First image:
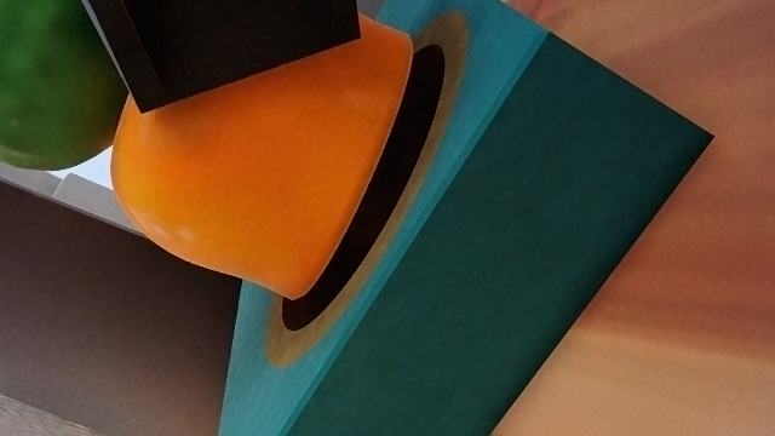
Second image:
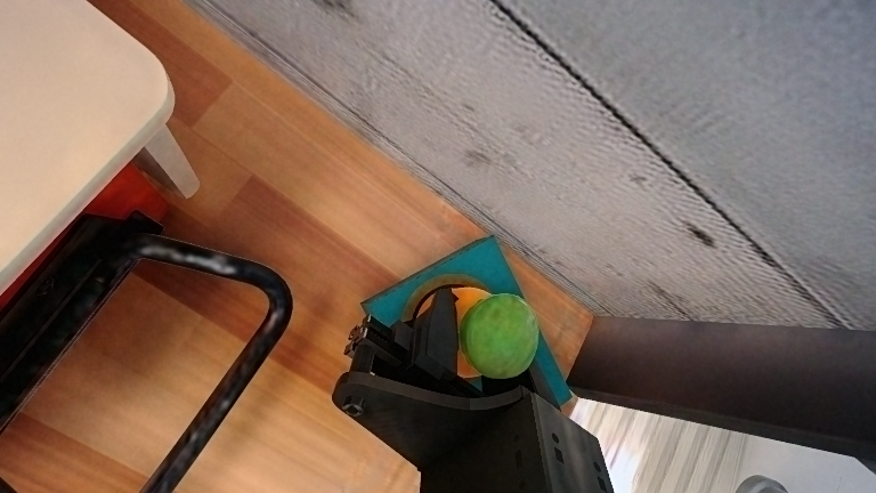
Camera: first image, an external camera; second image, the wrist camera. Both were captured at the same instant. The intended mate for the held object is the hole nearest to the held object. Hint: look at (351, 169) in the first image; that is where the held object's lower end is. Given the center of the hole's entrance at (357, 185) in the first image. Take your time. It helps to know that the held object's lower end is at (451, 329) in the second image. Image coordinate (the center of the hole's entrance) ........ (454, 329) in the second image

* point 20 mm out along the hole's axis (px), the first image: (218, 112)
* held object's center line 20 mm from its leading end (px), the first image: (205, 104)
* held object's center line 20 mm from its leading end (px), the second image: (474, 332)
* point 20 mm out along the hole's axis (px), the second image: (472, 332)
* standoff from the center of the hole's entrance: 2 mm
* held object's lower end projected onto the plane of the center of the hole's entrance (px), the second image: (449, 329)
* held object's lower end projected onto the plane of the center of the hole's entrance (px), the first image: (365, 176)

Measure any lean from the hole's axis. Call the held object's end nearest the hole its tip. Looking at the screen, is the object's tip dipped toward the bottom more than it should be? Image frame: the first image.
No

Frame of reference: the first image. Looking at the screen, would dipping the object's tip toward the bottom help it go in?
Yes

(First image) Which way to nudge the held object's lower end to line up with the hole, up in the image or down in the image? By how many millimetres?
2 mm down

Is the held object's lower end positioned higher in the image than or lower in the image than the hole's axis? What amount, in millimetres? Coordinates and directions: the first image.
2 mm higher

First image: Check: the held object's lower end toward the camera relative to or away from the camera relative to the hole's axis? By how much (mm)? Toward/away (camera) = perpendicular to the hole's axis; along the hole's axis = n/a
2 mm toward

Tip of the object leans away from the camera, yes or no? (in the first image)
No

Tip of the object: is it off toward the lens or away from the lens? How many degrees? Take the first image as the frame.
Toward the lens, 5°

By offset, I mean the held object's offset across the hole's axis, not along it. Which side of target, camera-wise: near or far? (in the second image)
Near.

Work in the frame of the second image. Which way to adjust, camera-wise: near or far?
Far.
